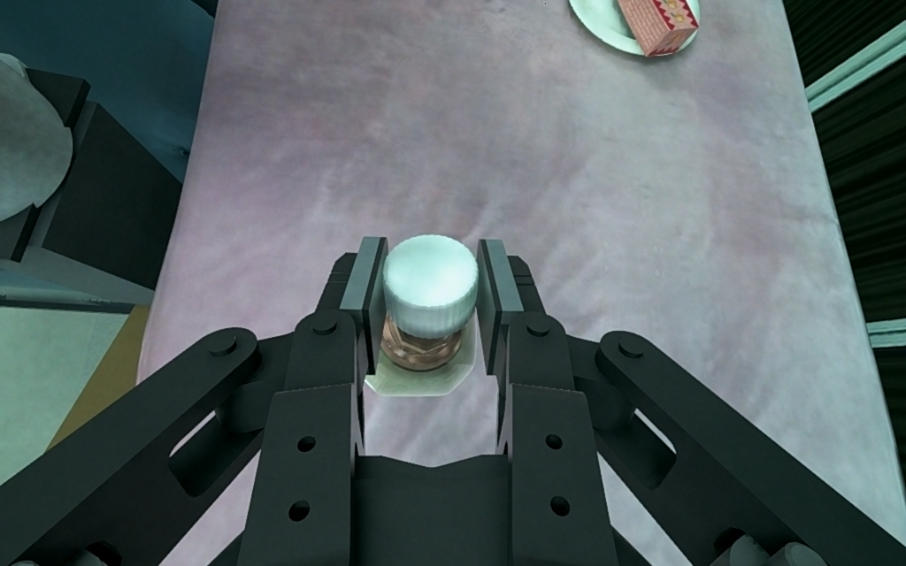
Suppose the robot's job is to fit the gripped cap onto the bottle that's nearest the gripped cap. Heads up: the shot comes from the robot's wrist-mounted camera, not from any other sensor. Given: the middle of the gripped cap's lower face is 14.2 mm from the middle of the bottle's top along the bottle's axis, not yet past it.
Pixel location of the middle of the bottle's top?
(426, 317)
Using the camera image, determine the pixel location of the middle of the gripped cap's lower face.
(431, 300)
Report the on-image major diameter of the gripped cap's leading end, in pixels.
90 px
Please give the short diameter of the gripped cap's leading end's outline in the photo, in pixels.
73 px
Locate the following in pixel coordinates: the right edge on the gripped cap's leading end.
(475, 298)
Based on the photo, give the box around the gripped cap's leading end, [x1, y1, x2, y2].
[386, 266, 475, 339]
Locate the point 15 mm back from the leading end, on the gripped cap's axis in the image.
(430, 269)
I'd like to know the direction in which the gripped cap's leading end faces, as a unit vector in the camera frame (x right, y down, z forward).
[-0.03, 0.62, 0.79]
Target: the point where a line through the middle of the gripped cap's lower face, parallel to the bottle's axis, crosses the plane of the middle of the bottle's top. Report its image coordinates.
(426, 307)
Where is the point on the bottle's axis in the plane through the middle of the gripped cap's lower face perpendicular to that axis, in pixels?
(431, 310)
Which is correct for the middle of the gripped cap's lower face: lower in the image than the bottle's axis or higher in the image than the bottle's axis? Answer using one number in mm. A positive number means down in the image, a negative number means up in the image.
-3
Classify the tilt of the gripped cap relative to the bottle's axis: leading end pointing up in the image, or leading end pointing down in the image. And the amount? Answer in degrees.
down, 24°
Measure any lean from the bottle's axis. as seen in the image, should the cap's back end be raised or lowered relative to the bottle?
it should be lowered.
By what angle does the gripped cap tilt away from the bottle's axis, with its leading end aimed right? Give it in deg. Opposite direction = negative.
+7
